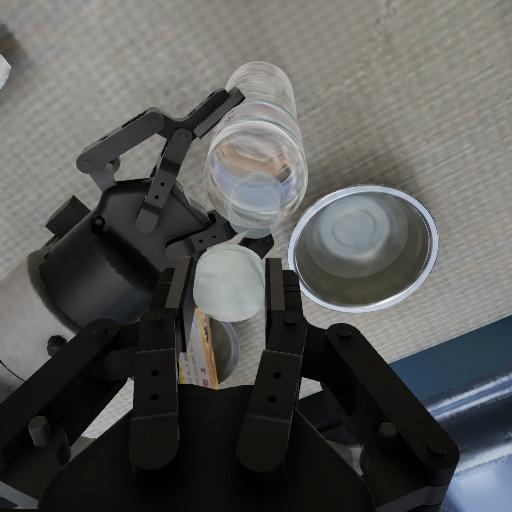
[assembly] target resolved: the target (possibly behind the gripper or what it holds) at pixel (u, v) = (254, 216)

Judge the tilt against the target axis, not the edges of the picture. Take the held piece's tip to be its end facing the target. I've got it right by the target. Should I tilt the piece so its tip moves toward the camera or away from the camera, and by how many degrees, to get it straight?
Tip away from the camera, 5°
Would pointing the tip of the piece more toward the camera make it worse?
Yes
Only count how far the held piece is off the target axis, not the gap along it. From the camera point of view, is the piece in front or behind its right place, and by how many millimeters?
Behind, 12.0 mm
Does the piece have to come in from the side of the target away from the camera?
Yes
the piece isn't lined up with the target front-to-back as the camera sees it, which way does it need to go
forward, toward the camera
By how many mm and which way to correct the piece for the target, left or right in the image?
9.1 mm right
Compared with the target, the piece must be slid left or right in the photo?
Right
